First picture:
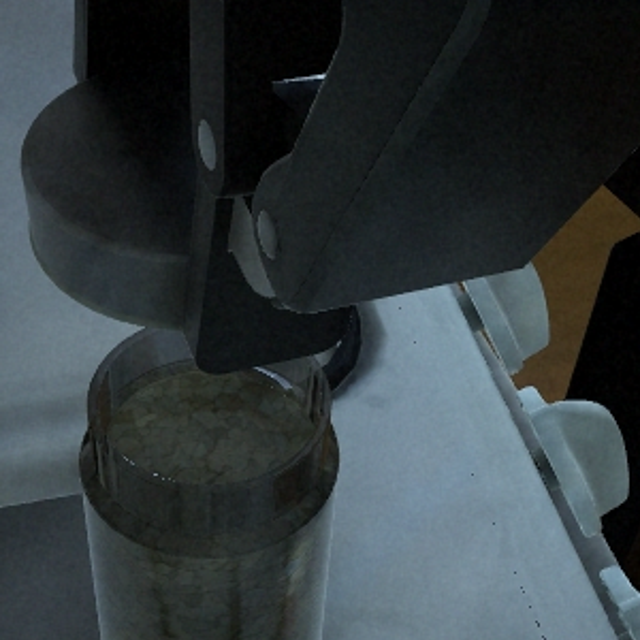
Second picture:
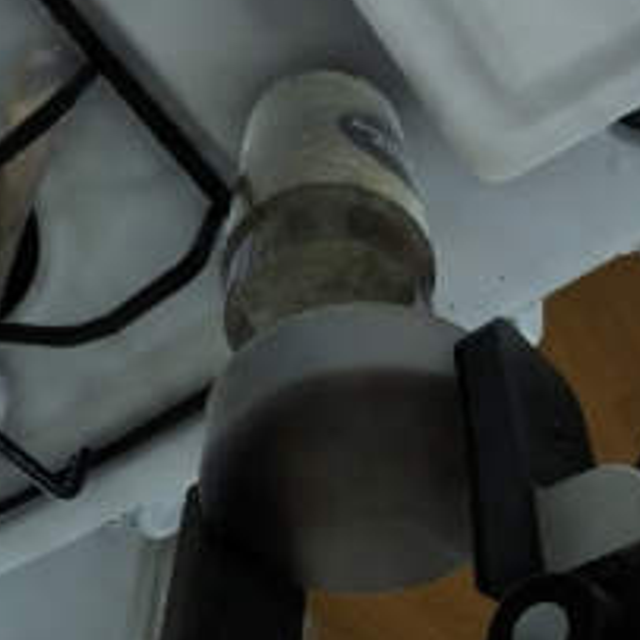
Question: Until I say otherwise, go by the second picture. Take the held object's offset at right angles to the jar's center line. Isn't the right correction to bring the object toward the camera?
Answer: No
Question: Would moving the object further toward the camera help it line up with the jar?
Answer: No
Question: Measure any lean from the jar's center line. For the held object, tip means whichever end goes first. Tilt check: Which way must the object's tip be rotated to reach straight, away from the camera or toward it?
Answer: The tip must be rotated 2.3° toward the camera.
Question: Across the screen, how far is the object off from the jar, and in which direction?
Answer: 4.5 mm to the right
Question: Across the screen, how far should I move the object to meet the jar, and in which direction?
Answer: 4.5 mm to the left
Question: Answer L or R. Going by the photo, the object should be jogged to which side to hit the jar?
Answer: L
